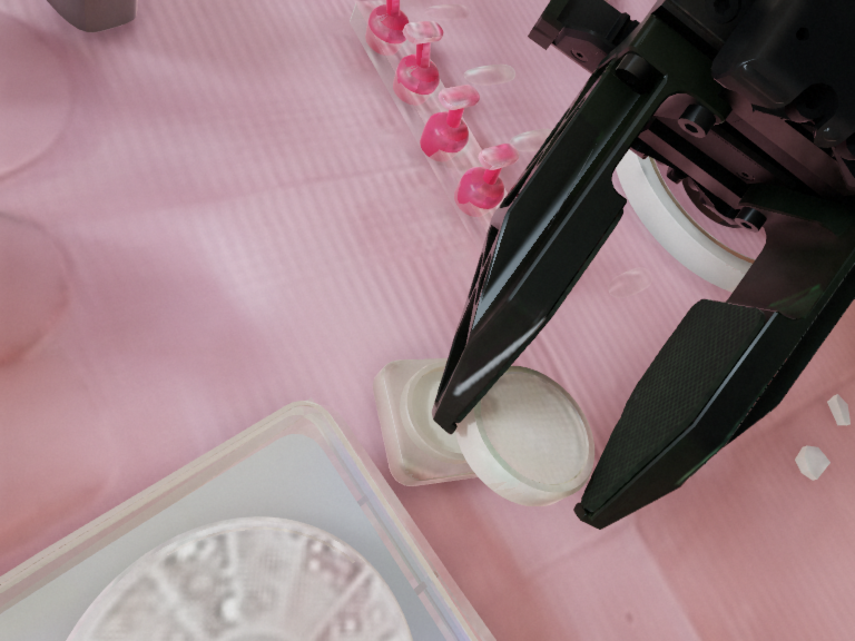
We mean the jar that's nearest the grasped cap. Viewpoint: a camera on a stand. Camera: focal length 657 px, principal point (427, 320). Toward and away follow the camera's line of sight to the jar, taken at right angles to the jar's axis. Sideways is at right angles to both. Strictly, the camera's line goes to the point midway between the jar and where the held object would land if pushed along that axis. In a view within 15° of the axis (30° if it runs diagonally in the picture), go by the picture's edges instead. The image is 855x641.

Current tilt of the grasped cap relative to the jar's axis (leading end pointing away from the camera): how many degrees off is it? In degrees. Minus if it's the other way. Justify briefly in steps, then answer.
Leading end at (518, 438)
10 mm back along its center line: (545, 418)
If it were straight, that would be at (542, 424)
The difference has a component of 6.5 px away from the camera
At about 3.97 px/mm, that's 6.5 / 3.97 = 1.6 mm
Its tail end leans asin(1.6 / 10) = 9° that way, so its leading end points towards the camera
Answer: -9
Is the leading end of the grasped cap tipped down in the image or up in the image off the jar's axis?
down
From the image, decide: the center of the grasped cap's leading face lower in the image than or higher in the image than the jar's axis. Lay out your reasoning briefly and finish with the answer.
Leading end at (518, 438), jar at (456, 408)
Gap along the axis ≈ 17.9 mm
Pushed straight on, it lands at (480, 459)
Its miss has a component of 55.5 px down in the image
Scale that way ≈ 4.26 px/mm
Offset = 55.5 / 4.26 = 13.0 mm
Answer: lower
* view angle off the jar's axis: 31 degrees
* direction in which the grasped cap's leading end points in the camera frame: [-0.45, 0.54, 0.71]
